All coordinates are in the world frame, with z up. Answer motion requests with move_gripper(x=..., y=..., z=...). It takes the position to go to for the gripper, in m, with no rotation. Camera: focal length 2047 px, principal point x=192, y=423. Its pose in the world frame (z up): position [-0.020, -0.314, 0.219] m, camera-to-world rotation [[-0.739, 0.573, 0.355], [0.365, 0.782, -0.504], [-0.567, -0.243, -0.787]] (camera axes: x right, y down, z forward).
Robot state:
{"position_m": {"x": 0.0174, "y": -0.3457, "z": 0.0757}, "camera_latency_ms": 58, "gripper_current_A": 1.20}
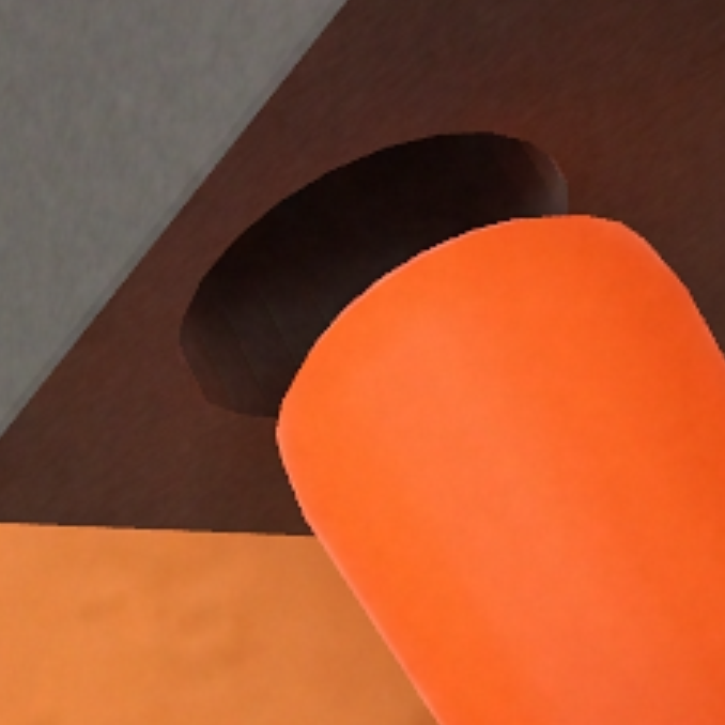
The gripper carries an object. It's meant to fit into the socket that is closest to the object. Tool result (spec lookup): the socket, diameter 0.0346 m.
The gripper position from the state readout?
{"x": 0.0174, "y": -0.3457, "z": 0.0757}

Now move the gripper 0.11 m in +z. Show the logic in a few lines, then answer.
Now at {"x": 0.0174, "y": -0.3457, "z": 0.0757}
Move by {"x": 0.0000, "y": 0.0000, "z": 0.1100}
x: 0.0174 + 0.0000 = 0.0174
y: -0.3457 + 0.0000 = -0.3457
z: 0.0757 + 0.1100 = 0.1857
Final answer: move_gripper(x=0.0174, y=-0.3457, z=0.1857)
